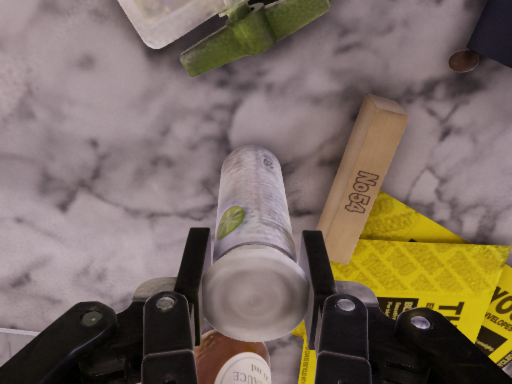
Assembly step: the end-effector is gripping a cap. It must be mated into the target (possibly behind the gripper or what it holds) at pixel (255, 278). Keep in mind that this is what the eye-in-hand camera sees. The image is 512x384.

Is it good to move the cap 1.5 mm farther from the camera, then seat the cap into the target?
Yes. It's already straight, so go ahead.
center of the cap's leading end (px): x=254, y=279
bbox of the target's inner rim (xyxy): [213, 243, 296, 309]
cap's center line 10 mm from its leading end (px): x=254, y=299
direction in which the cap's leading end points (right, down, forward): [0.00, -0.45, 0.89]
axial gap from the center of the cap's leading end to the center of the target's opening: 2.7 mm
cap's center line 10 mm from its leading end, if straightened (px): x=255, y=299
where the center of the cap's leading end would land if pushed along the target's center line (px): x=254, y=274
